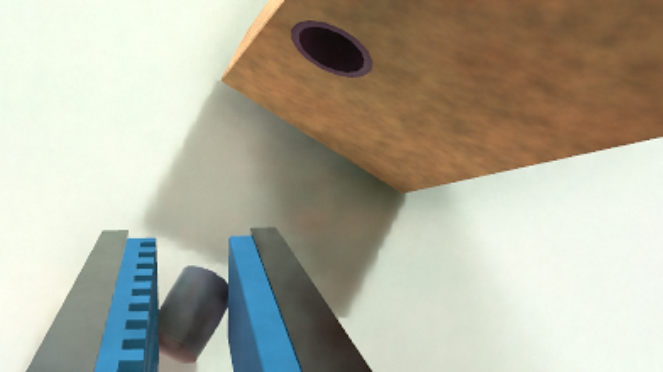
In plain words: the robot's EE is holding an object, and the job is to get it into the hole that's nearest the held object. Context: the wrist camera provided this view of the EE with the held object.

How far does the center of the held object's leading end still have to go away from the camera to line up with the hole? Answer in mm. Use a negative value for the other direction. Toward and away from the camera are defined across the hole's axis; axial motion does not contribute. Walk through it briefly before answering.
Leading end at (209,281), hole at (330,50)
Gap along the axis ≈ 35.4 mm
Pushed straight in, it lands at (321,68)
Its miss has a component of 20.7 px away from the camera
Scale that way ≈ 3.35 px/mm
Offset = 20.7 / 3.35 = 6.2 mm
=> -6.2
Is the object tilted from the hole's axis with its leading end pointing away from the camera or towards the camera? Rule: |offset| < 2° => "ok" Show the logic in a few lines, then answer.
If it were straight, the object would be seen about 86° from end-on
It's seen about 64° from end-on
Its rear end leans 86 - 64 = 22° towards the camera, so its leading end points away from the camera
=> Away
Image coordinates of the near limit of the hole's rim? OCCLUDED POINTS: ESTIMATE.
(339,33)
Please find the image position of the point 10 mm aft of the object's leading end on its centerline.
(177,337)
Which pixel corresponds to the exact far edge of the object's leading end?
(203,291)
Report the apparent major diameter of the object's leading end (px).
58 px
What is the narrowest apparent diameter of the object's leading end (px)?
25 px
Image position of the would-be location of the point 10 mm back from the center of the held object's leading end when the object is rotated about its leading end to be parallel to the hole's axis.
(177,341)
